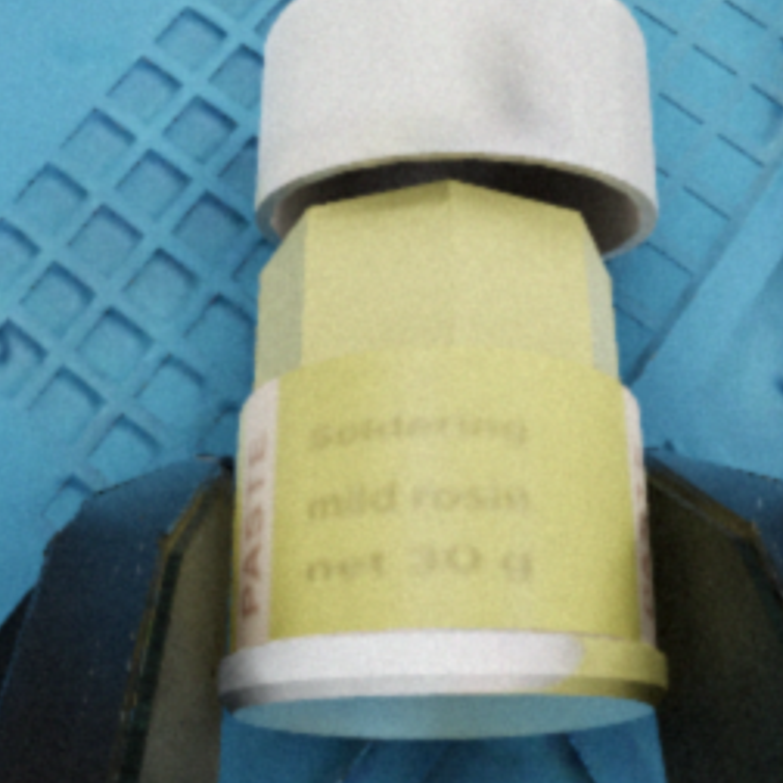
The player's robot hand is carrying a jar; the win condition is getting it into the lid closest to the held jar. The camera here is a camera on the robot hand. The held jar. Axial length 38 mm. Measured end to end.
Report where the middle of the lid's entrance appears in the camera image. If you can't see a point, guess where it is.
(456, 227)
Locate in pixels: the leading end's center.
(436, 274)
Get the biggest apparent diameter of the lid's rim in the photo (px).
370 px
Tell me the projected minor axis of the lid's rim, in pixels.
120 px
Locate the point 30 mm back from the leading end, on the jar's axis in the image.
(442, 616)
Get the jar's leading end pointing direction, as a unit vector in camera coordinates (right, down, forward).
[0.00, -0.88, 0.47]
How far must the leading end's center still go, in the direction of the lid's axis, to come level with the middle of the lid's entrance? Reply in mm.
3 mm
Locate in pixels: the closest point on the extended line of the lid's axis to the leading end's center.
(456, 266)
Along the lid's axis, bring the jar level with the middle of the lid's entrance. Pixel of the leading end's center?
(436, 236)
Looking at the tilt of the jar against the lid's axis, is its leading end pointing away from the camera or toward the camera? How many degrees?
Away, 12°
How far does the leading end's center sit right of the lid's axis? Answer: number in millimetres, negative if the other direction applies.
-2
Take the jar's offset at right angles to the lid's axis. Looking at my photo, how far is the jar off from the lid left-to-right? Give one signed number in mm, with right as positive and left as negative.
-2 mm
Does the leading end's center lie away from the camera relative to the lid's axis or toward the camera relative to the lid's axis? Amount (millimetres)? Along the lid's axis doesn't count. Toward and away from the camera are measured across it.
Away, 2 mm
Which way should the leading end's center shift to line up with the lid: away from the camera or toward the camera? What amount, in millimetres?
Toward, 2 mm
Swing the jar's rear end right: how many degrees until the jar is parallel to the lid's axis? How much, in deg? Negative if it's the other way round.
-1
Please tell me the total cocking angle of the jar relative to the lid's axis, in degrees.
12°
